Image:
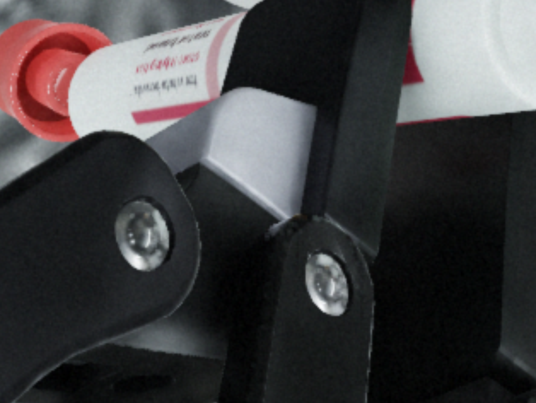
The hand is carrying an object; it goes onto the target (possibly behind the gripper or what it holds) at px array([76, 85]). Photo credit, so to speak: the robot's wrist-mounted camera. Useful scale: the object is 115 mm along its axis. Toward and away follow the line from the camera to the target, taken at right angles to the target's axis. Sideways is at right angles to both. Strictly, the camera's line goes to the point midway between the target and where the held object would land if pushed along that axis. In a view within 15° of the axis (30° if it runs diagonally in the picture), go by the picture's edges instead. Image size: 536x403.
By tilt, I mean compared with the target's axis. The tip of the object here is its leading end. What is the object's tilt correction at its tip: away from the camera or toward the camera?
The tip needs 6° away from the camera.
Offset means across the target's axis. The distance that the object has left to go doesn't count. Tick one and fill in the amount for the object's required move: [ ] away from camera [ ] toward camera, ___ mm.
Toward camera, 5.5 mm
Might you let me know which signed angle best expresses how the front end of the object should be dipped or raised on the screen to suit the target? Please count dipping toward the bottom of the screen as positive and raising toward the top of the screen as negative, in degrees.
-14°
